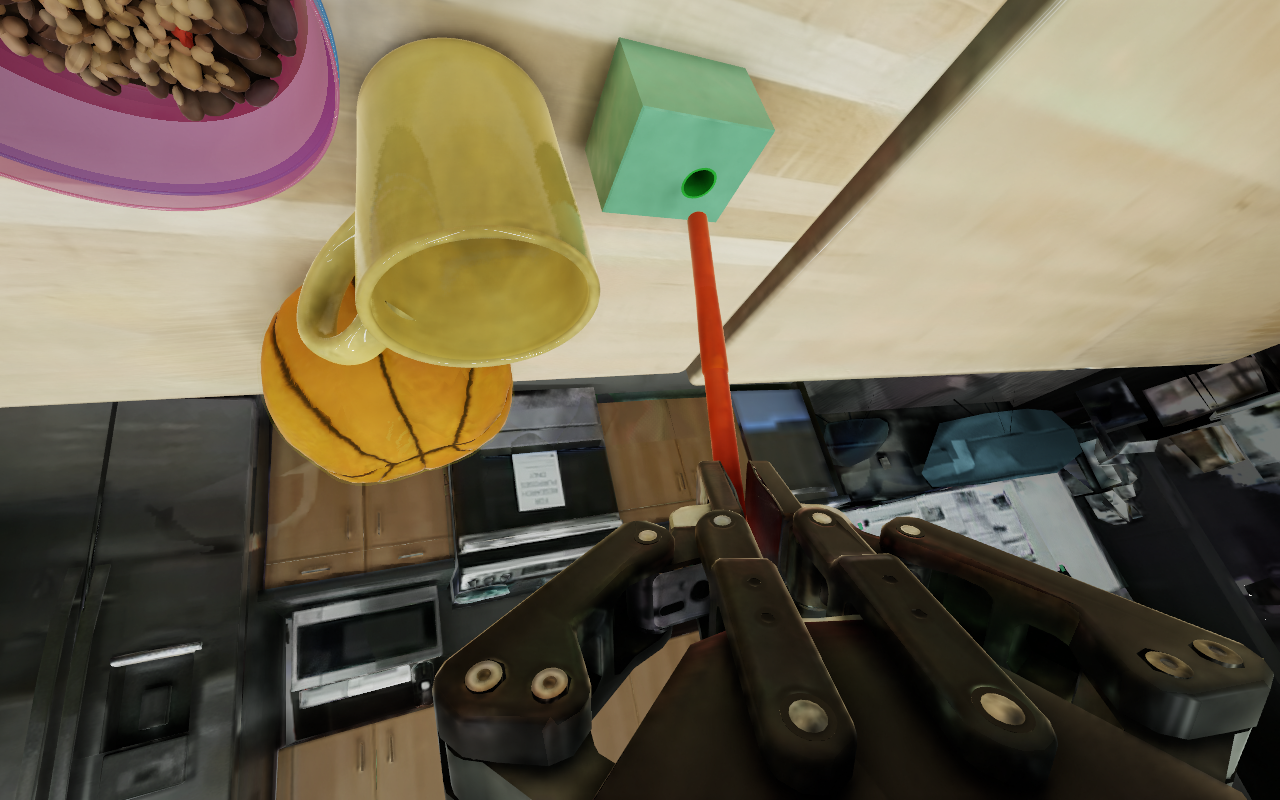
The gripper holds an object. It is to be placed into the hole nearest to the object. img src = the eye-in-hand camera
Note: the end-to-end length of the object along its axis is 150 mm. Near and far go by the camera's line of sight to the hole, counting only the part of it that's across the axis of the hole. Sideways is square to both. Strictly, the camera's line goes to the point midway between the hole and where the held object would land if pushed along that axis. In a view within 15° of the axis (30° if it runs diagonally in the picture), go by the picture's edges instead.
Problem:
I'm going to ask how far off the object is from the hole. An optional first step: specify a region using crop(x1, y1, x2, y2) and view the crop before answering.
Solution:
crop(590, 130, 760, 300)
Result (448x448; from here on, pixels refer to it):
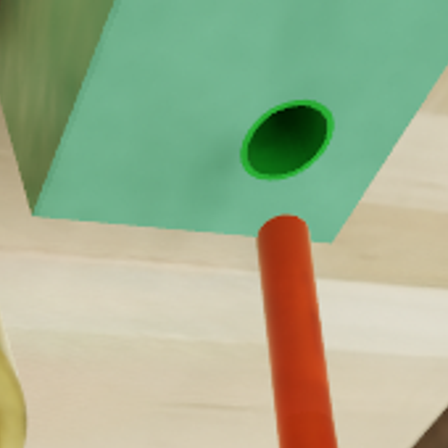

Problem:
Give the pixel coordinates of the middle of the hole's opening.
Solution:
(286, 141)

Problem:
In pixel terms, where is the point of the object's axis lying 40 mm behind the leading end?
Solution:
(303, 412)

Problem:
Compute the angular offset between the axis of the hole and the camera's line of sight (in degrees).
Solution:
48 deg

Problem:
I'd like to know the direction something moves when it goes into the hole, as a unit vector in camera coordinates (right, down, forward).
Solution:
[-0.24, -0.90, 0.37]

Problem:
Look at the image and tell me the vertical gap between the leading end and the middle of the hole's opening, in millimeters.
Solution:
20 mm

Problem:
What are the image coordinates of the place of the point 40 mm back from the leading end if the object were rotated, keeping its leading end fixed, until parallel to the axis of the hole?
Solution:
(351, 426)

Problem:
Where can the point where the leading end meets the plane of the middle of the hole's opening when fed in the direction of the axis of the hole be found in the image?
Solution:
(250, 151)

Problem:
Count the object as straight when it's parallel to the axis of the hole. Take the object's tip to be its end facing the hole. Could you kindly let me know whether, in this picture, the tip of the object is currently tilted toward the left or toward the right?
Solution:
The tip is tilted toward the right.

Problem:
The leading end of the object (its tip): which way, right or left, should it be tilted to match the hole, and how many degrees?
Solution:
Left, 9°

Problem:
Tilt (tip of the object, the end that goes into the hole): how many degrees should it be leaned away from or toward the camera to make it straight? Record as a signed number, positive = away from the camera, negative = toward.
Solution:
-11°

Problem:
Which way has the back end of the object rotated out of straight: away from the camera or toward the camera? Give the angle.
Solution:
Toward the camera, 11°
